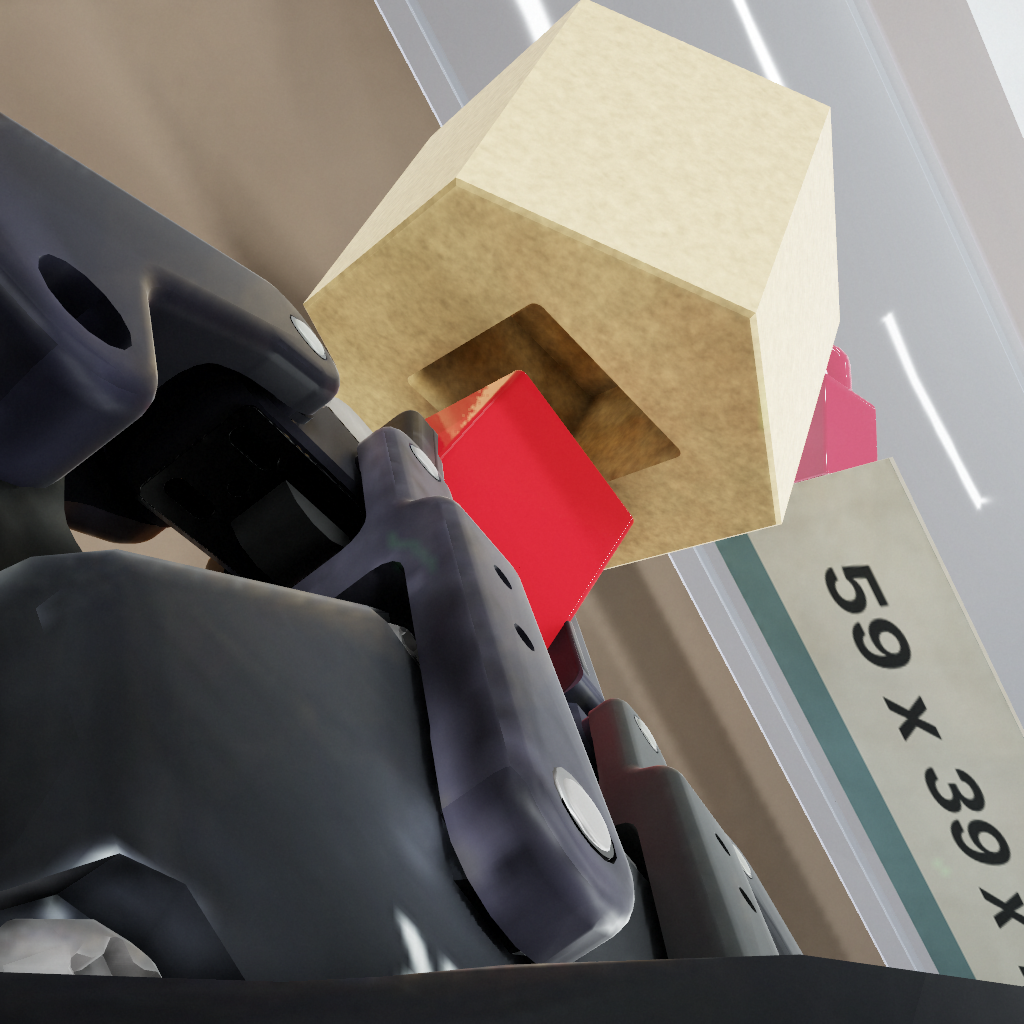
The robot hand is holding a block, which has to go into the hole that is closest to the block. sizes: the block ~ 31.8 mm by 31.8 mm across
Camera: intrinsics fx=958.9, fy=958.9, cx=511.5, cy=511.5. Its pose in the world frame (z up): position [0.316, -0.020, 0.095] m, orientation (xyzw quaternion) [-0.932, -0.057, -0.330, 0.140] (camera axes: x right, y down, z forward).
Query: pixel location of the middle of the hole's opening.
[538, 415]
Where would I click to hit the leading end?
[516, 473]
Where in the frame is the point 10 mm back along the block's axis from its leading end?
[487, 509]
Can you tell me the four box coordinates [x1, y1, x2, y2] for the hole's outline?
[404, 300, 684, 505]
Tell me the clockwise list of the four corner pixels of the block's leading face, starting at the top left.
[404, 429], [522, 366], [638, 522], [511, 562]
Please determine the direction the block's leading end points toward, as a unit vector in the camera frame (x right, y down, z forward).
[0.48, -0.61, 0.63]
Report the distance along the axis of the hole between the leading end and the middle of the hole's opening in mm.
7.7 mm
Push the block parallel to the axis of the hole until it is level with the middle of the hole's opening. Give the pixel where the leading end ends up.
[532, 441]
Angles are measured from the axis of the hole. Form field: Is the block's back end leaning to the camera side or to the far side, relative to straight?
The back end leans 7° to the camera side.
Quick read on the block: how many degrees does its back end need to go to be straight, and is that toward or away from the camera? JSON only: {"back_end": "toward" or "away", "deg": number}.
{"back_end": "away", "deg": 7}
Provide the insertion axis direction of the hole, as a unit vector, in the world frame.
[0.46, 0.89, 0.00]
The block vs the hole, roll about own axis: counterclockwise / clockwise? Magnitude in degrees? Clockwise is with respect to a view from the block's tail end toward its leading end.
0°
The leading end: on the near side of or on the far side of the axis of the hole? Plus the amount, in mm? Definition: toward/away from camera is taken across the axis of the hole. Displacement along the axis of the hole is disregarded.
far side, 7.1 mm
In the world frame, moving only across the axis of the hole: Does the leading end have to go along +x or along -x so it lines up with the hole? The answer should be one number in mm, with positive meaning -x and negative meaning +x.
+3.6
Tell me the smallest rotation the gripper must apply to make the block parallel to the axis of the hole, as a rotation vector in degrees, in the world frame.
[2, -1, 11]
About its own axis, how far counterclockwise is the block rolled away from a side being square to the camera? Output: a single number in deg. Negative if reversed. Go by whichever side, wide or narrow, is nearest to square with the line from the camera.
-20
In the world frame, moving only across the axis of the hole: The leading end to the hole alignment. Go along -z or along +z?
+z
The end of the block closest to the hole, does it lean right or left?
It leans right.
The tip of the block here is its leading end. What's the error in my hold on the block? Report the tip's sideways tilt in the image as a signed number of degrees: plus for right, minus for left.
9°
